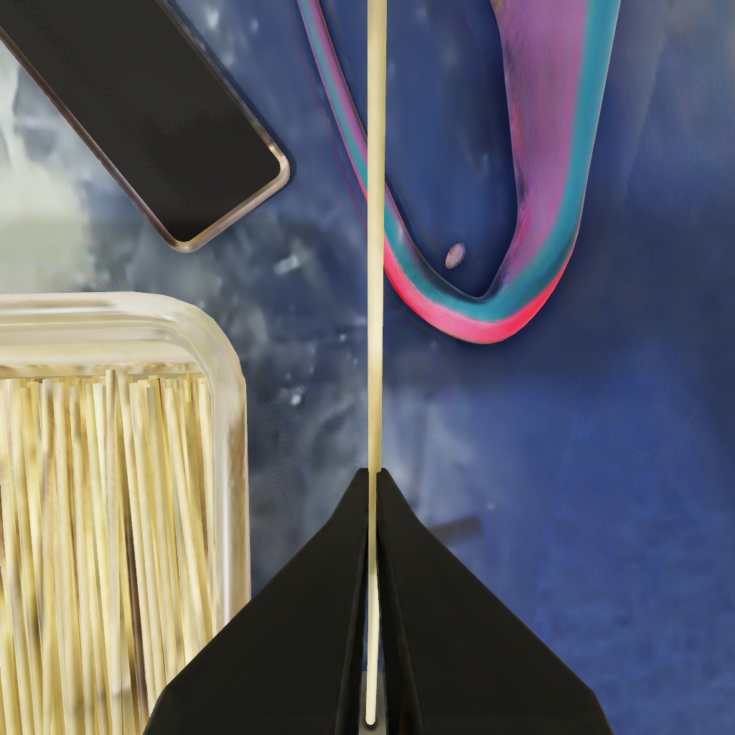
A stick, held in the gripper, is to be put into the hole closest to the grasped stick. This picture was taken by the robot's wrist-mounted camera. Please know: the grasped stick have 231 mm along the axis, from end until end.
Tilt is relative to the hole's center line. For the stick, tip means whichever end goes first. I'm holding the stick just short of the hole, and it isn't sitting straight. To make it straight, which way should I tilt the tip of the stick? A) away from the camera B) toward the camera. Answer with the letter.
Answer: B
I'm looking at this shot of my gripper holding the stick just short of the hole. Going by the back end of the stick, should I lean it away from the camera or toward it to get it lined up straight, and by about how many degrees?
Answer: Away from the camera, 4.2°
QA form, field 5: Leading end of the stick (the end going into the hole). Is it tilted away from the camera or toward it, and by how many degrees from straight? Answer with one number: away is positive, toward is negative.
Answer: 4.2°
